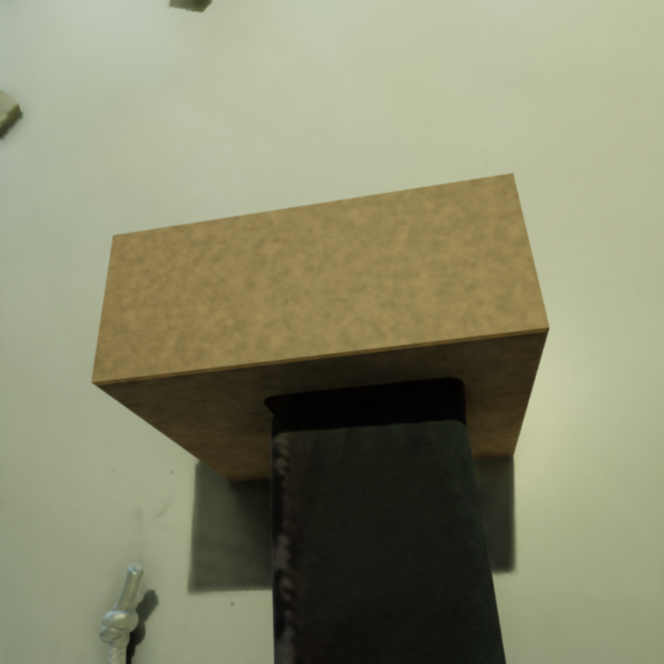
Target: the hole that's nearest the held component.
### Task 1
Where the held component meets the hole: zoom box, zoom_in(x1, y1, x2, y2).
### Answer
zoom_in(180, 254, 590, 664)
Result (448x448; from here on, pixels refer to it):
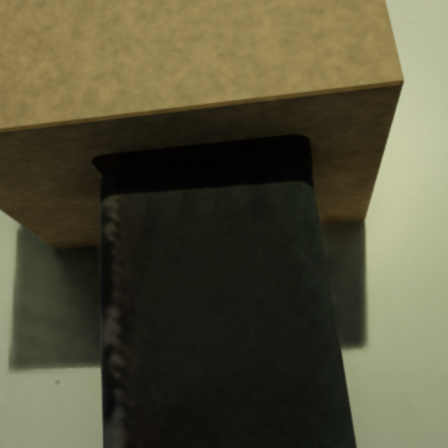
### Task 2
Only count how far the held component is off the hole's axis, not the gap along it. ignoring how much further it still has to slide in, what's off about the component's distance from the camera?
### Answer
it's too far
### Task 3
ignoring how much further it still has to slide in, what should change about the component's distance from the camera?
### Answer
make it closer
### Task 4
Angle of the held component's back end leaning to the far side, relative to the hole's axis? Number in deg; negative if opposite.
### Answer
0.5
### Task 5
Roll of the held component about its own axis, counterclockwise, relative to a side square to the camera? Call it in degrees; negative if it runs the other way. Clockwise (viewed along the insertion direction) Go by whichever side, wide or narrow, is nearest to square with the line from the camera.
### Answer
4.3
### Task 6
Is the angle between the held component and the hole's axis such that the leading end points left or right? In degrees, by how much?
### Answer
0.6 degrees left
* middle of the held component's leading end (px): (206, 173)
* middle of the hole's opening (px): (206, 167)
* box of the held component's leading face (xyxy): [101, 142, 302, 198]
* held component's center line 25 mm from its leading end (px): (215, 276)
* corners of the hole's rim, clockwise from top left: (86, 156), (313, 130), (312, 178), (120, 197)
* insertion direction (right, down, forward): [-0.04, -0.89, 0.46]
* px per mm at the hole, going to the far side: 1.4
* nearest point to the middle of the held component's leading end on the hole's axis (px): (206, 168)
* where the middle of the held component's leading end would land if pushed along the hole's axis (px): (206, 173)
